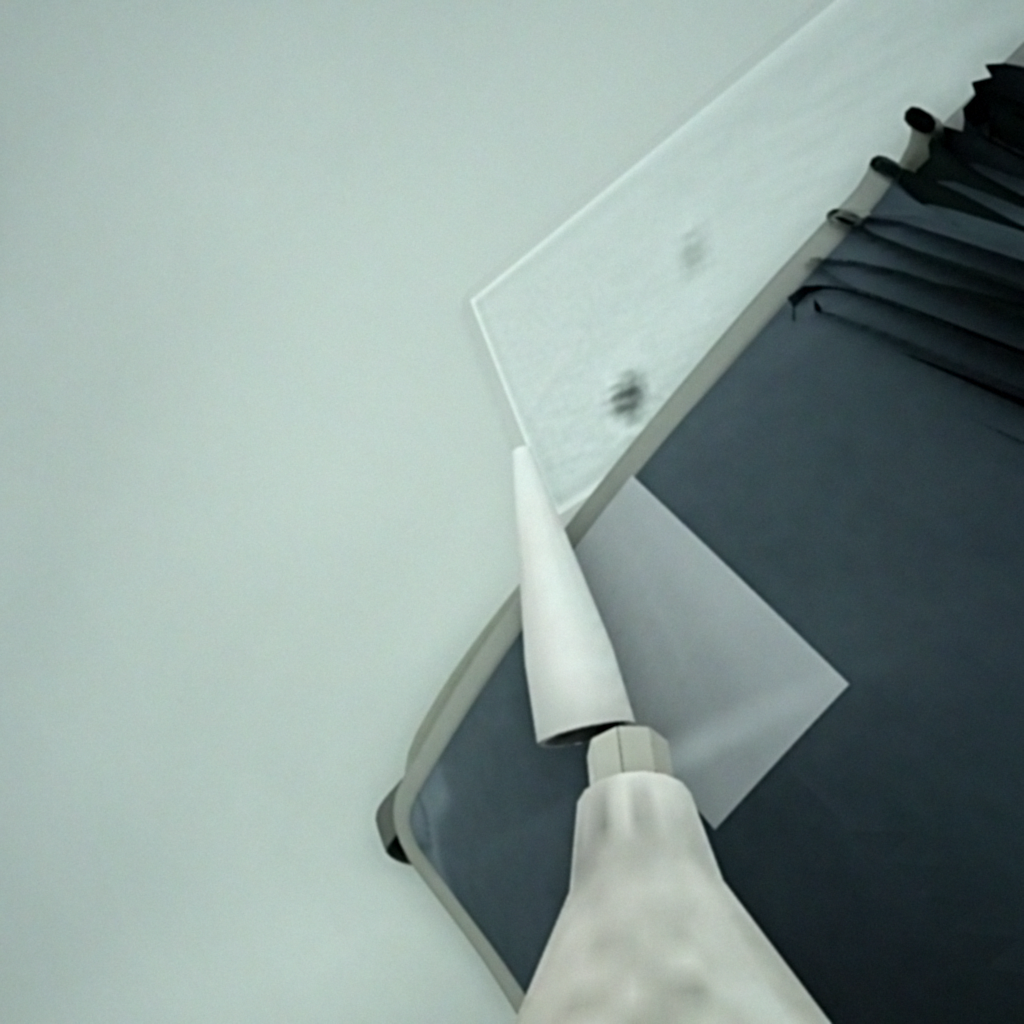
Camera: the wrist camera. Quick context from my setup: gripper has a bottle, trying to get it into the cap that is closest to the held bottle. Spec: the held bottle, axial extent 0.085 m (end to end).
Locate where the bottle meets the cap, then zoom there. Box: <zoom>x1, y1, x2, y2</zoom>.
<zoom>320, 534, 810, 1024</zoom>
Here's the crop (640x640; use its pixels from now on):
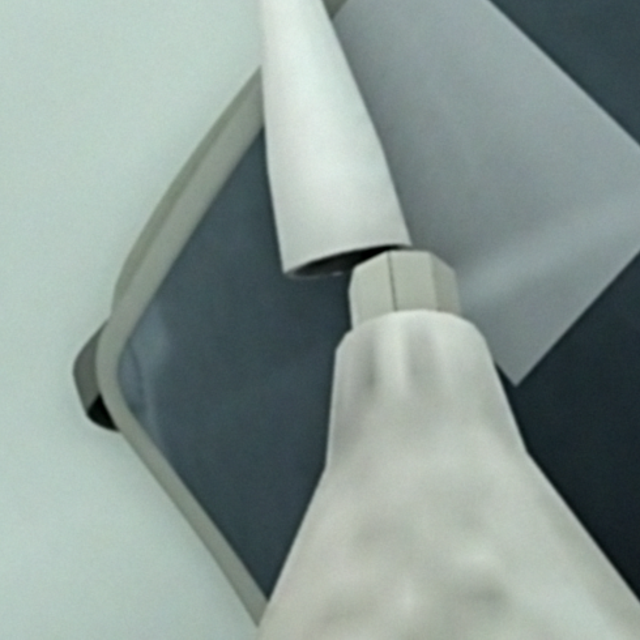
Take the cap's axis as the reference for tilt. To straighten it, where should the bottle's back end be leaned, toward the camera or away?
It should be leaned away from the camera.
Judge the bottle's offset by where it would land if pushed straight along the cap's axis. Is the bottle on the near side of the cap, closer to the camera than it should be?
Yes
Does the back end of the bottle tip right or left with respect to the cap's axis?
left
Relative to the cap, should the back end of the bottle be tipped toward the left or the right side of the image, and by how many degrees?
Toward the right side, 6 degrees
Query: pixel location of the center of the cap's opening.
(347, 262)
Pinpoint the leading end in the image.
(400, 280)
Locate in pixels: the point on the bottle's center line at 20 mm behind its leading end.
(424, 454)
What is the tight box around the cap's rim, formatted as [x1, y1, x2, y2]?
[292, 246, 402, 276]
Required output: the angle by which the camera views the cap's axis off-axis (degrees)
81
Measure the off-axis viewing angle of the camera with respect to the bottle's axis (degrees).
56
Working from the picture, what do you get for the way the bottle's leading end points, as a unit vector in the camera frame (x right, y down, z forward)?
[-0.02, -0.65, 0.76]
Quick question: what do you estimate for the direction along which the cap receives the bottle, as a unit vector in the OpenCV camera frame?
[-0.19, -0.90, 0.40]
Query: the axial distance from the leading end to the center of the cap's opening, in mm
4.5
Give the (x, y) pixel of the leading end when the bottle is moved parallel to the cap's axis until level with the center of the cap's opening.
(391, 241)
